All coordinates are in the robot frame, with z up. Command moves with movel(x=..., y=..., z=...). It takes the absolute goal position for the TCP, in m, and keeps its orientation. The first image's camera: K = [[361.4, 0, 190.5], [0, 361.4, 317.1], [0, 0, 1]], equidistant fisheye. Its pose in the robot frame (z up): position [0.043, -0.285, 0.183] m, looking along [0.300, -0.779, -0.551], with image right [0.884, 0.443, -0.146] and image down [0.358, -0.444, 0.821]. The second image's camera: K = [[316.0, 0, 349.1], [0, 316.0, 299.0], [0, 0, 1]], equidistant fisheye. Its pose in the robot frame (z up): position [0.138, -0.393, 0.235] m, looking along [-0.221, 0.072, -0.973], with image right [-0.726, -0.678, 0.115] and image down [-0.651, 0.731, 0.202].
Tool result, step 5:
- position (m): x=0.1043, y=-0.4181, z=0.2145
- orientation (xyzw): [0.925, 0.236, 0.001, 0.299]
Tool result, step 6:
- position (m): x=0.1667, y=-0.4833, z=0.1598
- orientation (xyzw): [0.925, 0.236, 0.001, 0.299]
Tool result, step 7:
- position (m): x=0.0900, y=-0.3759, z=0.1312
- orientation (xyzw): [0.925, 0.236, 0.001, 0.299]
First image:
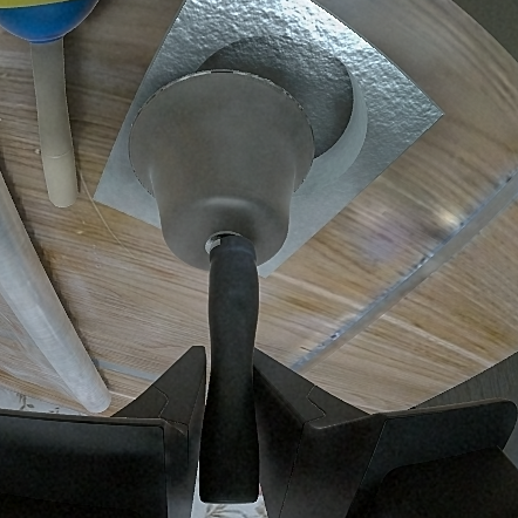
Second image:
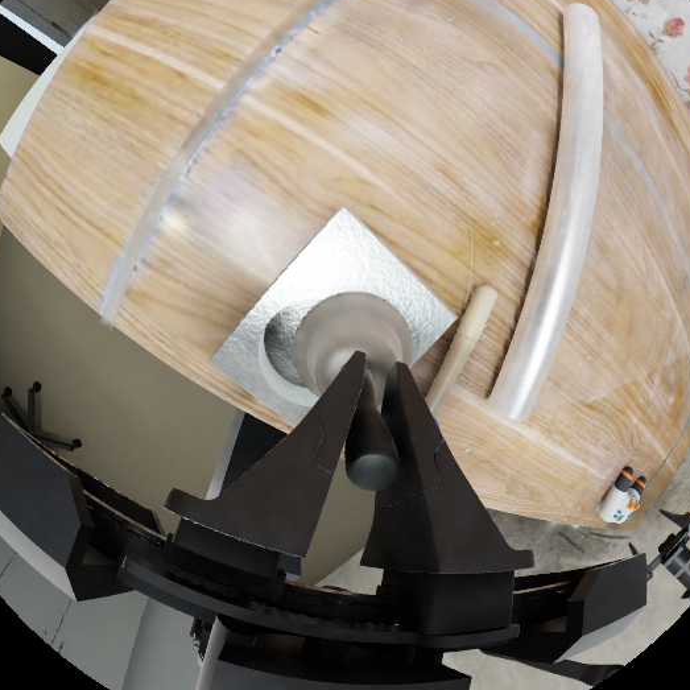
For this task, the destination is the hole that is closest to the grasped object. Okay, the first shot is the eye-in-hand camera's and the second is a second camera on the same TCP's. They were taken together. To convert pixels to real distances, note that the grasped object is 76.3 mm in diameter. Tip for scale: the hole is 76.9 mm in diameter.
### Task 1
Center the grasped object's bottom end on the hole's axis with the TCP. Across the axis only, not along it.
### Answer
movel(x=0.1030, y=-0.3559, z=0.1312)
